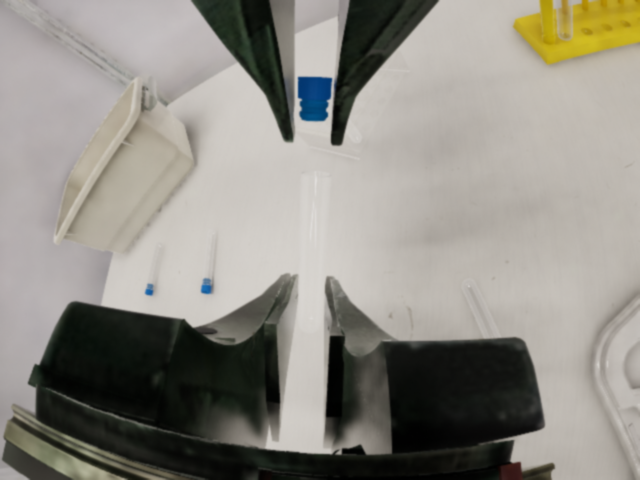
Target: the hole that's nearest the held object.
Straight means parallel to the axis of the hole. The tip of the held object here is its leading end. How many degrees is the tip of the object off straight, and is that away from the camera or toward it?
7.6°, away from the camera

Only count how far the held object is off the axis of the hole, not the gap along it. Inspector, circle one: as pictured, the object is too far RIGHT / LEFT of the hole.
Left

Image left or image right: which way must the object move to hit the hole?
Image right

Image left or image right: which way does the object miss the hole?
Image left
